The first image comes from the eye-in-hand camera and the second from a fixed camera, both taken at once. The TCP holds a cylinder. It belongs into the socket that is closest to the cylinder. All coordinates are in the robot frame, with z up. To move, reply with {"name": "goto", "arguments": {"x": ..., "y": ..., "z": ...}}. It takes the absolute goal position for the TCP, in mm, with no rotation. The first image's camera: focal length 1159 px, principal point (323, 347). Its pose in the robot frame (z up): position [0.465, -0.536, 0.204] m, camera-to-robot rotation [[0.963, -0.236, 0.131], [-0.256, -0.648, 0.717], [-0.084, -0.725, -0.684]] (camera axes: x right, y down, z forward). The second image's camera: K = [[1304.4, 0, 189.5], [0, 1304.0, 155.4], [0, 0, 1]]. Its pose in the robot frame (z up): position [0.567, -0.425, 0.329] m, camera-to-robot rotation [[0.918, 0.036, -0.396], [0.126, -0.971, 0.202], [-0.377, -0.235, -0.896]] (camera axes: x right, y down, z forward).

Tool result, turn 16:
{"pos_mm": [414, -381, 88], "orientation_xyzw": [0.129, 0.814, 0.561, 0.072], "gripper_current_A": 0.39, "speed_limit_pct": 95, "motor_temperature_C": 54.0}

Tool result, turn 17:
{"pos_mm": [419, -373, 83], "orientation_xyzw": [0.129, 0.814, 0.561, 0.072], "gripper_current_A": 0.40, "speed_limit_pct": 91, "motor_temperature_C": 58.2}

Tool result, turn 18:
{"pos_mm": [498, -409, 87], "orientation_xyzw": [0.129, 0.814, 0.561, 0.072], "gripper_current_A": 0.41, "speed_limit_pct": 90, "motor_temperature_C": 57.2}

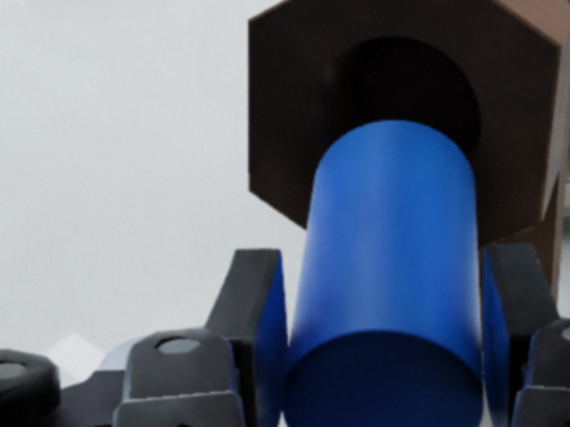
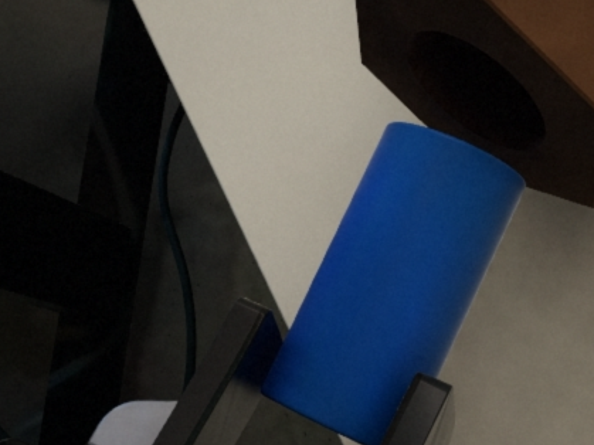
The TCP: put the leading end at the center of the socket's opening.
{"name": "goto", "arguments": {"x": 502, "y": -398, "z": 94}}
